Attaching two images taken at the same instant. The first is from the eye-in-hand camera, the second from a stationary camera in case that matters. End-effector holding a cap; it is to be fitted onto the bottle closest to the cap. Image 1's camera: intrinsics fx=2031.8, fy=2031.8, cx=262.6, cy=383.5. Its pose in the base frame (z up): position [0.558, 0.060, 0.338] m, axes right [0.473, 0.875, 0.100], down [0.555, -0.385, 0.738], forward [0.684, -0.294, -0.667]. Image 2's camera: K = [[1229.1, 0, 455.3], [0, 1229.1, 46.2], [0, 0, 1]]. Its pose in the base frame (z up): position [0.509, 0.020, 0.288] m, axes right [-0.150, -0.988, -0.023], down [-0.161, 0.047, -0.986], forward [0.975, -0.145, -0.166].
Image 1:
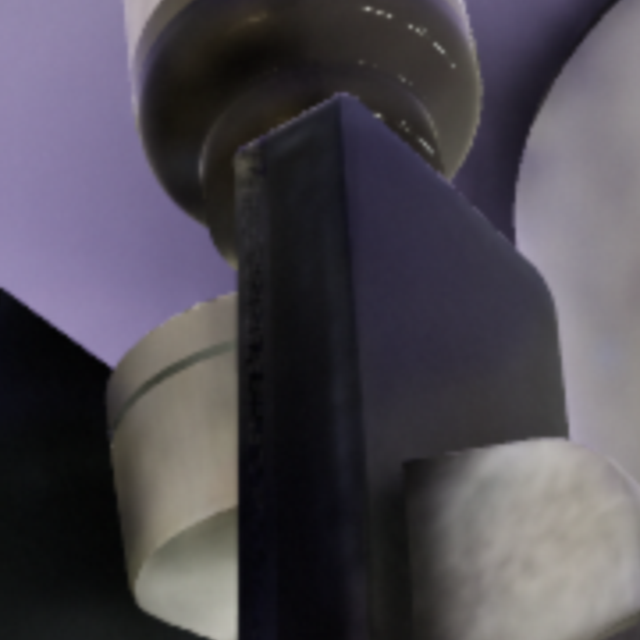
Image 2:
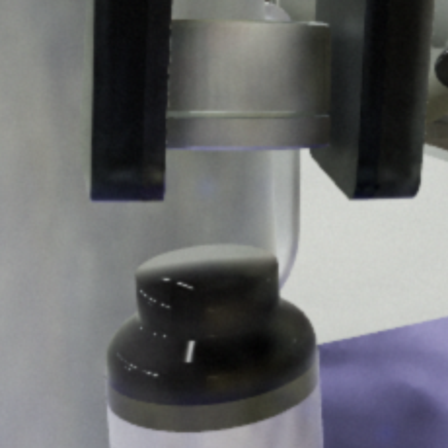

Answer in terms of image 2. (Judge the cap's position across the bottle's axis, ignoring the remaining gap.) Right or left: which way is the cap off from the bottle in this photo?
It's off to the right.
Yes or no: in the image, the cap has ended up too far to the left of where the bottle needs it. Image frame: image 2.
No
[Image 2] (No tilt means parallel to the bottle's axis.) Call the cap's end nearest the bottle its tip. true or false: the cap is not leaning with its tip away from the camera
true
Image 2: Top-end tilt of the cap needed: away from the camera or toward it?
The top end needs tilting 10° toward the camera.
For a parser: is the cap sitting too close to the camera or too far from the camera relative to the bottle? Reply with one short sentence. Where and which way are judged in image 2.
It is too close to the camera.
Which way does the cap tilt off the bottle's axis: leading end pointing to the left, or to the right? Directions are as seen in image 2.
left
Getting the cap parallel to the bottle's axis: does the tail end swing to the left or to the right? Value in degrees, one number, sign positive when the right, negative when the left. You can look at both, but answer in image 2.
-4
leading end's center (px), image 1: (281, 378)
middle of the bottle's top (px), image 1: (327, 208)
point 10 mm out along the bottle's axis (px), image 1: (346, 317)
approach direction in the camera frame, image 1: [-0.10, -0.74, 0.67]
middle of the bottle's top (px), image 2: (207, 266)
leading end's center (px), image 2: (237, 144)
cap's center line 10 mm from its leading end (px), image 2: (238, 54)
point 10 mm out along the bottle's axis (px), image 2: (202, 182)
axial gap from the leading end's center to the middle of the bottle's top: 1.5 cm
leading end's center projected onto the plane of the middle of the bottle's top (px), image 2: (244, 270)
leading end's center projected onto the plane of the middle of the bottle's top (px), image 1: (257, 216)
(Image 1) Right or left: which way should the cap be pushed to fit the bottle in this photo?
It should be pushed to the right.
